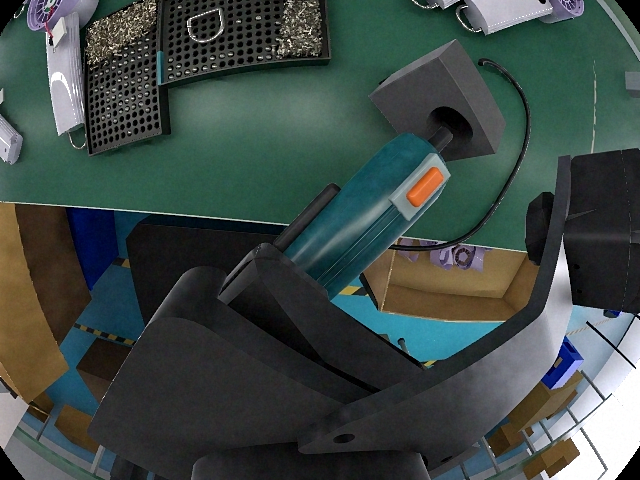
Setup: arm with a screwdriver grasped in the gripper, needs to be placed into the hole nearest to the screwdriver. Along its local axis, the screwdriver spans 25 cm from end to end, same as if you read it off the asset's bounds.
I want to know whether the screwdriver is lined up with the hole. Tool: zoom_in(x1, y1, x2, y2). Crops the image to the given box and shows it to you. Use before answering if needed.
zoom_in(330, 70, 500, 240)
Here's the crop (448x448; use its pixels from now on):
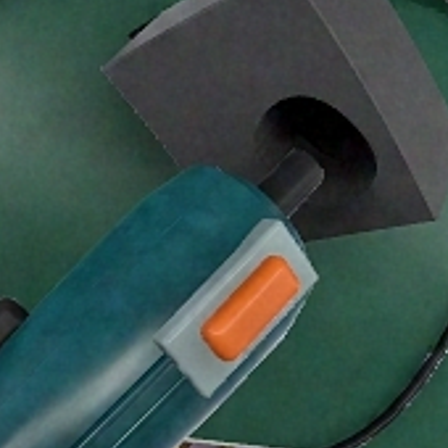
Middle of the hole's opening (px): (313,153)
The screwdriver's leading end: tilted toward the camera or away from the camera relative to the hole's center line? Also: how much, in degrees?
19° toward
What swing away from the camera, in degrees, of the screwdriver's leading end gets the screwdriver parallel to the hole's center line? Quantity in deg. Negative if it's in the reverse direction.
19
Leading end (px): (307,165)
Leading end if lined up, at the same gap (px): (306,166)
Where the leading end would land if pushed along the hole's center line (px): (314,152)
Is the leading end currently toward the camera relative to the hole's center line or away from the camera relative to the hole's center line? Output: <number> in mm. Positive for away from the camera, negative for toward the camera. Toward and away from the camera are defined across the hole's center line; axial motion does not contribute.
0
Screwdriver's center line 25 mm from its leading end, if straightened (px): (263,237)
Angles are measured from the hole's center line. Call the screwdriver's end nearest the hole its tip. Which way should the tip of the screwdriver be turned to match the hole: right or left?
Left
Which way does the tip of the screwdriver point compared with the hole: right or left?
Right
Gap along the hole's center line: 5 mm
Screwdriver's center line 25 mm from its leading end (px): (234,242)
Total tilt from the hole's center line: 22°
